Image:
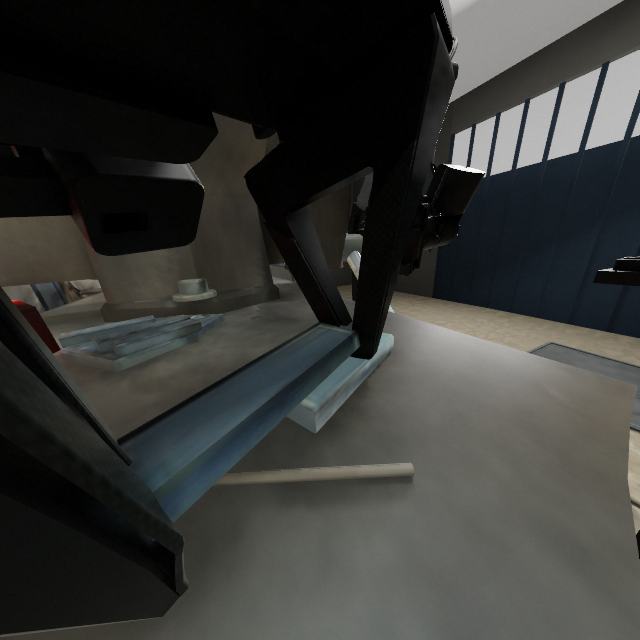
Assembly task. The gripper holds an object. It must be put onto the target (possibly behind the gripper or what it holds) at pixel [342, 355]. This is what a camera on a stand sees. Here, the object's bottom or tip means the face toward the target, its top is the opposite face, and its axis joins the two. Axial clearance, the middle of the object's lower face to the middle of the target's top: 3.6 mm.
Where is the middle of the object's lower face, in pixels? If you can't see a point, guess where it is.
(276, 389)
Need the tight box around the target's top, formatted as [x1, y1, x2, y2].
[264, 327, 394, 413]
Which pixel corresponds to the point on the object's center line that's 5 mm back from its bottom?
(273, 373)
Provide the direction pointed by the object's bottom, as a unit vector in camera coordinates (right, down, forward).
[0.11, 0.93, 0.36]
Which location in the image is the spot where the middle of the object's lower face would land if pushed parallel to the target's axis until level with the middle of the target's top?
(278, 400)
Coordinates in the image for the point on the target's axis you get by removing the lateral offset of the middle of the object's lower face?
(342, 346)
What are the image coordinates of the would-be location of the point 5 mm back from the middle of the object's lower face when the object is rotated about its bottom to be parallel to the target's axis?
(274, 373)
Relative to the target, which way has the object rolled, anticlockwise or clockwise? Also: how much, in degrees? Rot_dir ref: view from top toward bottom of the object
Clockwise, 1°
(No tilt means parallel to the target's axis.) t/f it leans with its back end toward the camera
true
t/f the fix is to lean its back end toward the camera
false
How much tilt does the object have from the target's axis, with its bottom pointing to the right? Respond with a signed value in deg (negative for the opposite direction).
3
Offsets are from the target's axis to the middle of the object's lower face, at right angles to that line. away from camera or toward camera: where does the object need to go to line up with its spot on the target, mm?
away from camera, 22.7 mm
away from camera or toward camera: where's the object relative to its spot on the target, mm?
toward camera, 22.7 mm
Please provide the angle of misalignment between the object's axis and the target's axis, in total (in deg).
4°
